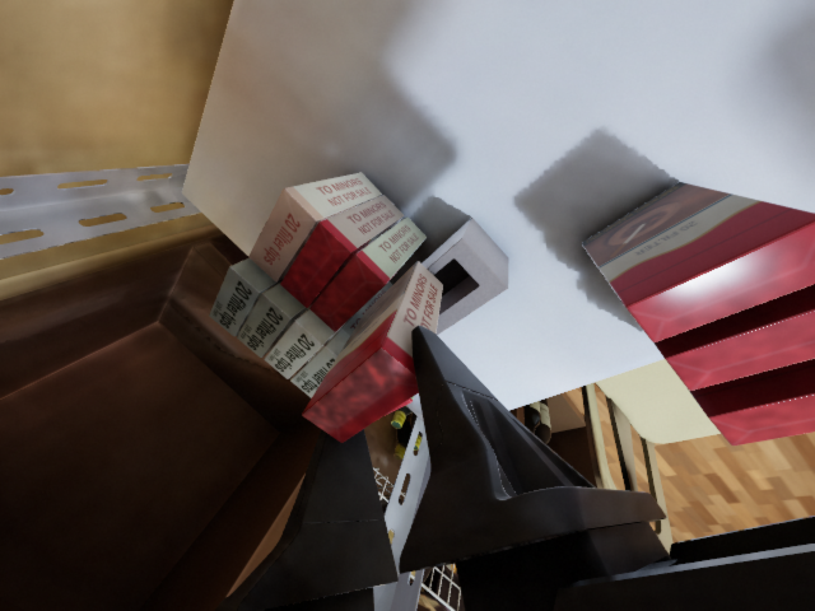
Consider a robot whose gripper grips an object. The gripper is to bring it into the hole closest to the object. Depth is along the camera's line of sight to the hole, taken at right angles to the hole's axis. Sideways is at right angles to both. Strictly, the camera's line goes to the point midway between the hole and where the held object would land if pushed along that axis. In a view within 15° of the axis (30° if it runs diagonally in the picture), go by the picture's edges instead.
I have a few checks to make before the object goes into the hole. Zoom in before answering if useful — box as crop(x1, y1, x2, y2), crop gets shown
crop(280, 210, 570, 500)
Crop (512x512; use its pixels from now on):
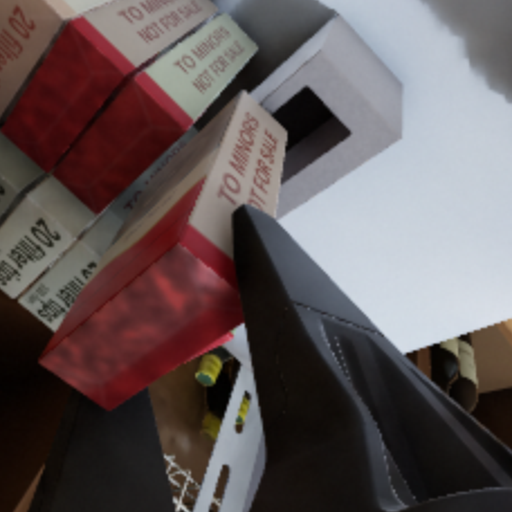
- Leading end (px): [214, 158]
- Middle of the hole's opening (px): [272, 154]
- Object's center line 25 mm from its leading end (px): [200, 192]
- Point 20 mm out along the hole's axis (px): [259, 181]
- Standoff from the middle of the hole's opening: 0.66 cm
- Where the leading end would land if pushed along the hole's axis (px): [220, 150]
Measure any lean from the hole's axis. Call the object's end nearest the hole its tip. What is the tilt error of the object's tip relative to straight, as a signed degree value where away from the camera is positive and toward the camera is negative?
+6°
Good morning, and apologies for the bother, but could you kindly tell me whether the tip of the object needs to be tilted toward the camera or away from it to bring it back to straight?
Toward
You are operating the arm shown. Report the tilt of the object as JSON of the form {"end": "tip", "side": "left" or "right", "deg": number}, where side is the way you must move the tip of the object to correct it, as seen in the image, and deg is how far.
{"end": "tip", "side": "right", "deg": 6}
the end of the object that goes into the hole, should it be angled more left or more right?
right
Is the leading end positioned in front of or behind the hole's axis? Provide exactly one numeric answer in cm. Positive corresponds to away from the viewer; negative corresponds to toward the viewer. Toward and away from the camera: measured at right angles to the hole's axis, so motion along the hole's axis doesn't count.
1.02
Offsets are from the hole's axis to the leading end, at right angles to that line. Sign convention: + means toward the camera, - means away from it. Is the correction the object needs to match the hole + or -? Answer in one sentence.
The correction is +.
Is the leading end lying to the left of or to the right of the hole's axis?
Left
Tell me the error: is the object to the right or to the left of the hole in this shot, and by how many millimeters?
To the left, 18.0 millimeters
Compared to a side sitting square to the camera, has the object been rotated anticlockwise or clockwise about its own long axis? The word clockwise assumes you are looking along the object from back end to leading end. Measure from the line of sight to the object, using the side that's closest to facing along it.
Clockwise
